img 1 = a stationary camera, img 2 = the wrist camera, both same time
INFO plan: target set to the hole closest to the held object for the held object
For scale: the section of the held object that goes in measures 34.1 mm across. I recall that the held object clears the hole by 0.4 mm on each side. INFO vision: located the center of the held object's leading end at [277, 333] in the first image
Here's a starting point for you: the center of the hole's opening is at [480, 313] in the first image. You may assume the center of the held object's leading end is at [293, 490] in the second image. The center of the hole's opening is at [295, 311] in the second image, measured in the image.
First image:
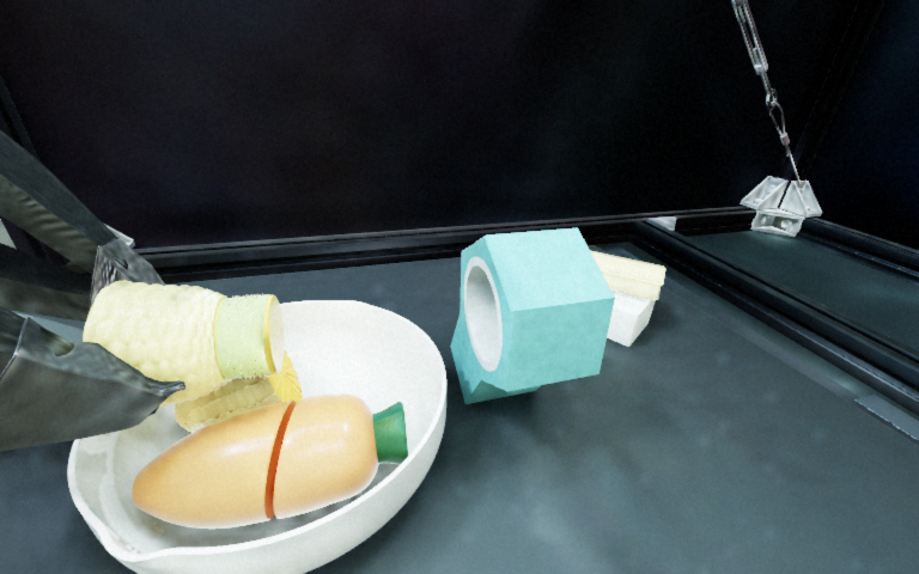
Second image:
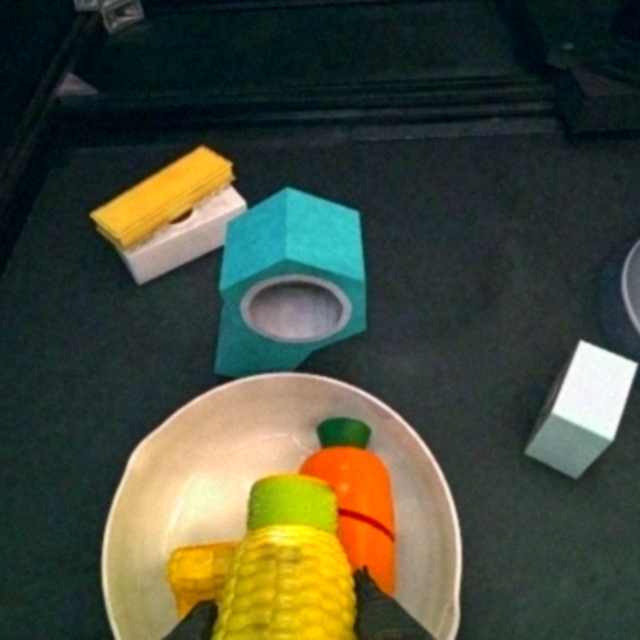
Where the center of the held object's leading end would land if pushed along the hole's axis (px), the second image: [295, 307]
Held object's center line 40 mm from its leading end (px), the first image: [127, 348]
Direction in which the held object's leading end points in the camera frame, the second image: [0.03, -0.78, 0.63]
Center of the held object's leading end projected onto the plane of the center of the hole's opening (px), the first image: [480, 307]
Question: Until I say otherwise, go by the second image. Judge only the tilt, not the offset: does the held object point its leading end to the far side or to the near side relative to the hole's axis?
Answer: Far side
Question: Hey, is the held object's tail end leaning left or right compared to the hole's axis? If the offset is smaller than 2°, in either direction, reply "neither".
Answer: neither
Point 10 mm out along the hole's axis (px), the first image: [454, 317]
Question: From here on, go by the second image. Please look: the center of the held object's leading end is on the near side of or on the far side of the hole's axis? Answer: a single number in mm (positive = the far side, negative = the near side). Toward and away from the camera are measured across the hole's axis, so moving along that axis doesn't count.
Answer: -2.5
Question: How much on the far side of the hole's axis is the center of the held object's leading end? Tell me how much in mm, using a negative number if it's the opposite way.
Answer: -2.5
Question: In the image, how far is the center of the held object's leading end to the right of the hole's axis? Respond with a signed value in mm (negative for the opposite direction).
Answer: -0.4
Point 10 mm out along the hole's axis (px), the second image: [295, 333]
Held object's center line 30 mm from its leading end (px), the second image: [289, 605]
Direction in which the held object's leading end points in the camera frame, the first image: [0.96, -0.07, 0.26]
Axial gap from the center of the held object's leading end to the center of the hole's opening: 67.6 mm
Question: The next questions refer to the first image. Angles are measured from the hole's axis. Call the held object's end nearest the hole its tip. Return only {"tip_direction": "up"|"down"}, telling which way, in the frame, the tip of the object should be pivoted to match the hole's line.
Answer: {"tip_direction": "up"}
